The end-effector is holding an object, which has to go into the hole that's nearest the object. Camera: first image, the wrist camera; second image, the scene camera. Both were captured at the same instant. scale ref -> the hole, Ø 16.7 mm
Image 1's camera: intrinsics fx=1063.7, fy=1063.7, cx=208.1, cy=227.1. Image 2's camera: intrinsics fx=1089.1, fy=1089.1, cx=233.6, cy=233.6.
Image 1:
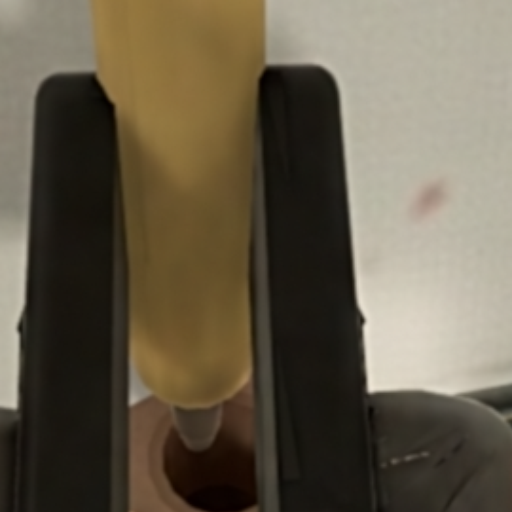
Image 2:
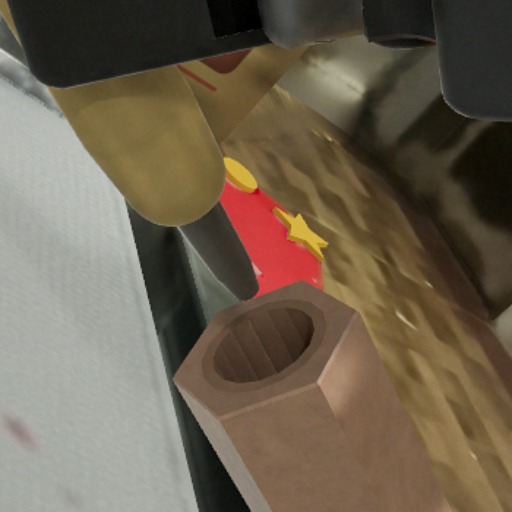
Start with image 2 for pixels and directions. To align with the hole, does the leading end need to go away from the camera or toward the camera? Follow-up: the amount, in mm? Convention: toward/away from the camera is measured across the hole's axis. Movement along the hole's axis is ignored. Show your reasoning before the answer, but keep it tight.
Image 2: leading end at (249, 293), hole at (263, 344)
Image 1: leading end at (198, 438), hole at (222, 456)
Let g be the gap along the axis, d the offset away from image 2's camera, and s the offset to the right in image 2
s ≈ 1.7 mm
In image 2 it looks 7.4 mm out along the axis: 0.83 g + 0.56 d = 7.4
In image 1 it looks -3.1 mm across the axis (right is positive): 0.97 d + 0.25 s = -3.1
Solving: g = 11.4 mm, d = -3.6 mm
So: away, 3.6 mm
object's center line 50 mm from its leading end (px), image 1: (185, 178)
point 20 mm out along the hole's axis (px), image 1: (223, 391)
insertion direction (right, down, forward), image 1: [0.00, 0.57, 0.82]
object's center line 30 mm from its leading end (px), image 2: (144, 128)
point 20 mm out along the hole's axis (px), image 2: (208, 242)
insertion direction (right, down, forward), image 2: [0.40, 0.78, 0.48]
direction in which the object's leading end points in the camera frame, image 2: [0.47, 0.75, 0.47]
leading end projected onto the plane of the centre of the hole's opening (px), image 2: (279, 351)
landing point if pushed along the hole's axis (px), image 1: (199, 473)
